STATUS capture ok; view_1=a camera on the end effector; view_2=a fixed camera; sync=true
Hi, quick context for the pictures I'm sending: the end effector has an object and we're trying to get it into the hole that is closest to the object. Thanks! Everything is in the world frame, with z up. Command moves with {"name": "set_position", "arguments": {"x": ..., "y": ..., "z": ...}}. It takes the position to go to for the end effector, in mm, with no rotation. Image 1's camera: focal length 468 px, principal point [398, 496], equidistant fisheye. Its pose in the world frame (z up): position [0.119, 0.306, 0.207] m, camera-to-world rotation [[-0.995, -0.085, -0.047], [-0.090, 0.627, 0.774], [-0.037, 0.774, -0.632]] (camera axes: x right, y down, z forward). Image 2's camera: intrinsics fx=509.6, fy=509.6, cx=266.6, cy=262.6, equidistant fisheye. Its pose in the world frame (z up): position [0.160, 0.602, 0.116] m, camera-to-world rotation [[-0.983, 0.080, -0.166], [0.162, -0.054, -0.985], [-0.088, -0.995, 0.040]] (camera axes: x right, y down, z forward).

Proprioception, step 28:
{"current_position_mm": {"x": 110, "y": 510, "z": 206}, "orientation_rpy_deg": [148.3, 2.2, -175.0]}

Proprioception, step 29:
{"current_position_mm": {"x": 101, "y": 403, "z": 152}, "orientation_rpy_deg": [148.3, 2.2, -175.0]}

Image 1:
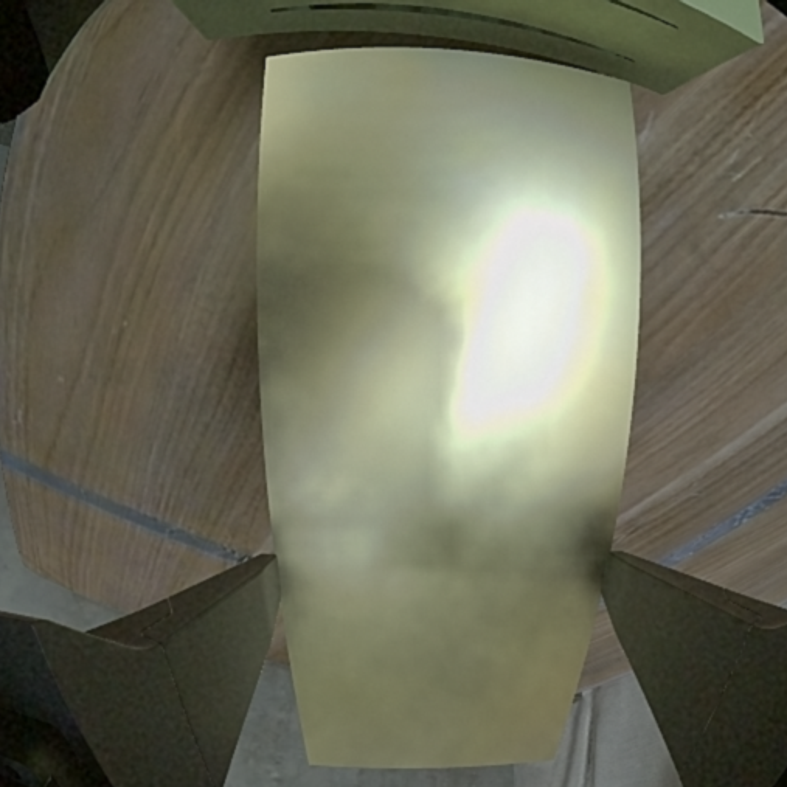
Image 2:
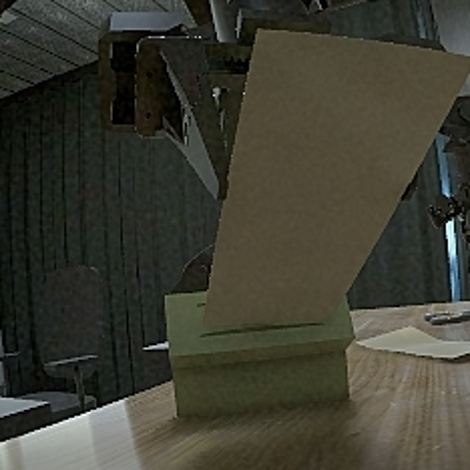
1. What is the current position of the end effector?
{"x": 101, "y": 403, "z": 152}
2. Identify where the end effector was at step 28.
{"x": 110, "y": 510, "z": 206}
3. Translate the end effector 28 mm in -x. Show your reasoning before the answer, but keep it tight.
Now at {"x": 101, "y": 403, "z": 152}
Move by {"x": -28, "y": 0, "z": 0}
x: 101 - 28 = 73
y: 403 + 0 = 403
z: 152 + 0 = 152
=> {"name": "set_position", "arguments": {"x": 73, "y": 403, "z": 152}}
